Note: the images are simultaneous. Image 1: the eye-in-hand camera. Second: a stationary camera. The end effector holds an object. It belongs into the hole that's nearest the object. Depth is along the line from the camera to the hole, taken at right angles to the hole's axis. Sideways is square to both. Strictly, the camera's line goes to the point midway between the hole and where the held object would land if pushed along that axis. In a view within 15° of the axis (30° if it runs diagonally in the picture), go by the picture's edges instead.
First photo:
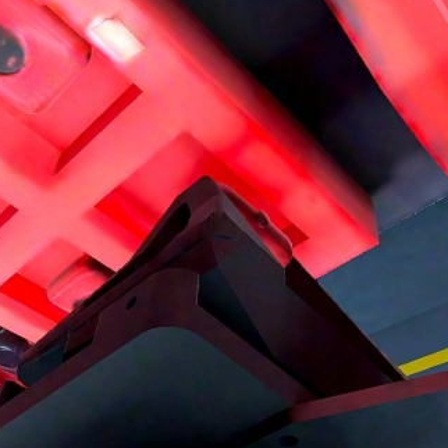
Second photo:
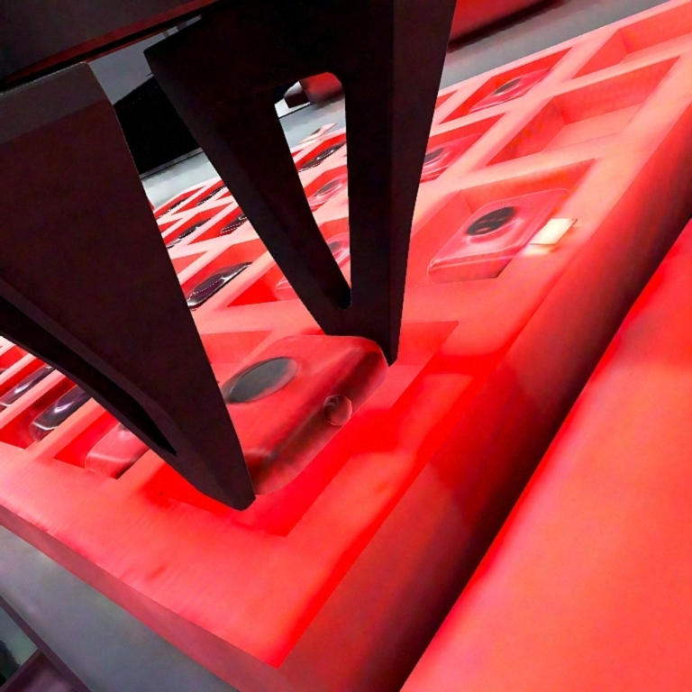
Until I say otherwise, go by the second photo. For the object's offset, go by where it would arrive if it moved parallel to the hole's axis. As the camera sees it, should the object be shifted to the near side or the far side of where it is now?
the far side

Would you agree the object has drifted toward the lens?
Yes

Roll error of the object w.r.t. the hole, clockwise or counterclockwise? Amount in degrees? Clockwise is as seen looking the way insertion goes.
counterclockwise, 1°

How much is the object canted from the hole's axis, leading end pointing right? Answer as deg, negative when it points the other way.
-5

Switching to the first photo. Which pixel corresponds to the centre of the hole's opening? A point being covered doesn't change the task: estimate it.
x=203, y=222

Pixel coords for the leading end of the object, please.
x=224, y=237

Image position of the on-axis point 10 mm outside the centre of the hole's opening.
x=200, y=242

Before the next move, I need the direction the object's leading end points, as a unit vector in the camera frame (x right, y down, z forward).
[0.05, -0.65, 0.76]

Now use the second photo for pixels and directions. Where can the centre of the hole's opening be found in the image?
x=308, y=408

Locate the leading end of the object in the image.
x=286, y=419

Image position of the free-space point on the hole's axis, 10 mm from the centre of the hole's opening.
x=285, y=373

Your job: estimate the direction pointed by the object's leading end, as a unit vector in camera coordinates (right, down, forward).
[0.38, 0.82, 0.42]

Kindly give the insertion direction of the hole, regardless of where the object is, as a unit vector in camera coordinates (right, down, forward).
[0.46, 0.79, 0.41]

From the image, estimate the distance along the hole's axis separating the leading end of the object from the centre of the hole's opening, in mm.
4.0 mm

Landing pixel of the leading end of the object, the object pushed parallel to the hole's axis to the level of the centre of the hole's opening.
x=295, y=433

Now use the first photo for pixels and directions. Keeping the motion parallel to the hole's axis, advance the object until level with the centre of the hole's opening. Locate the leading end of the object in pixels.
x=225, y=229

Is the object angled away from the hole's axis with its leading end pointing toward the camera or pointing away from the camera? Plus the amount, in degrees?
away, 5°
